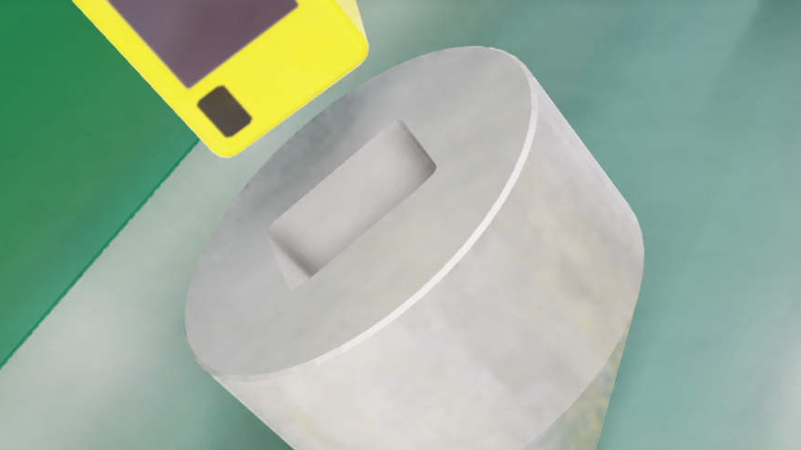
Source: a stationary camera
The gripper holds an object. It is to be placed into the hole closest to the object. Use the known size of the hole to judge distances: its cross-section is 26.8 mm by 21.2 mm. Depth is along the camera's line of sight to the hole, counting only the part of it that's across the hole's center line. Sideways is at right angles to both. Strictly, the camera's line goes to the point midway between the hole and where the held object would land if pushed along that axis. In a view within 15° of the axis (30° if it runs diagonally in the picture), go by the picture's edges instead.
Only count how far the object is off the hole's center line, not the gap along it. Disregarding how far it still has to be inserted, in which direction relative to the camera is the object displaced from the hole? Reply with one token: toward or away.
away

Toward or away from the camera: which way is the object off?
Away from the camera

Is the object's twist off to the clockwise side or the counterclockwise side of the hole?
clockwise

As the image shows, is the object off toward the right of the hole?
Yes

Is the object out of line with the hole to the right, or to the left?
right

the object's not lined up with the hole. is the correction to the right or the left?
to the left
